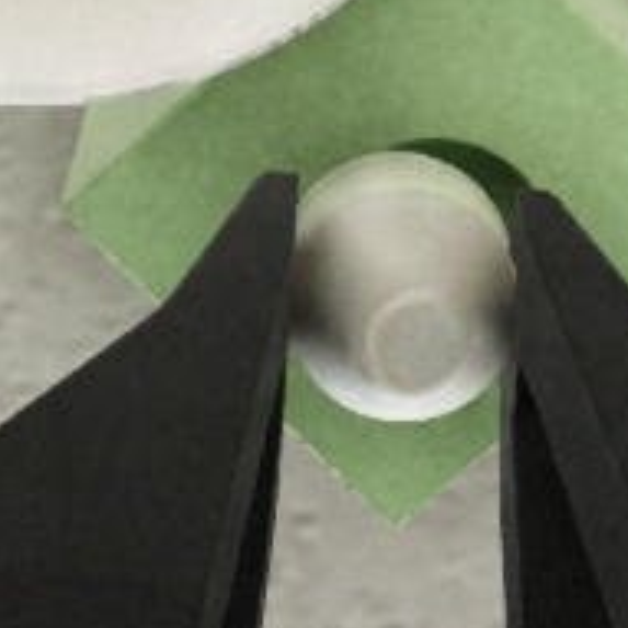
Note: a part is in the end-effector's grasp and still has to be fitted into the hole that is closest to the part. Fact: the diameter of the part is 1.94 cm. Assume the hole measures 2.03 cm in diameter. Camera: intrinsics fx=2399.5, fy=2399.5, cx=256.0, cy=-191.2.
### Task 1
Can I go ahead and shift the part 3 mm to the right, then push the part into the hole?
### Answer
Not yet. Swing the part's rear end 12.8 degrees further from the camera, pivoting on its leading end. Then make that move, and push it straight in.
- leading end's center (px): [396, 265]
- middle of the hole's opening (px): [434, 248]
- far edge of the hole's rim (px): [442, 356]
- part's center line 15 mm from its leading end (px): [402, 305]
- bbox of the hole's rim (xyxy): [316, 138, 552, 356]
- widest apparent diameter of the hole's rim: 237 px
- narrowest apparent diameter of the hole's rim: 217 px
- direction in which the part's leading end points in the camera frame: [0.03, -0.02, 1.00]
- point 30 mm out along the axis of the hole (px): [450, 420]
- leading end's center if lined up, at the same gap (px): [435, 267]
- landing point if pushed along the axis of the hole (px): [395, 246]
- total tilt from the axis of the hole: 12.9 degrees
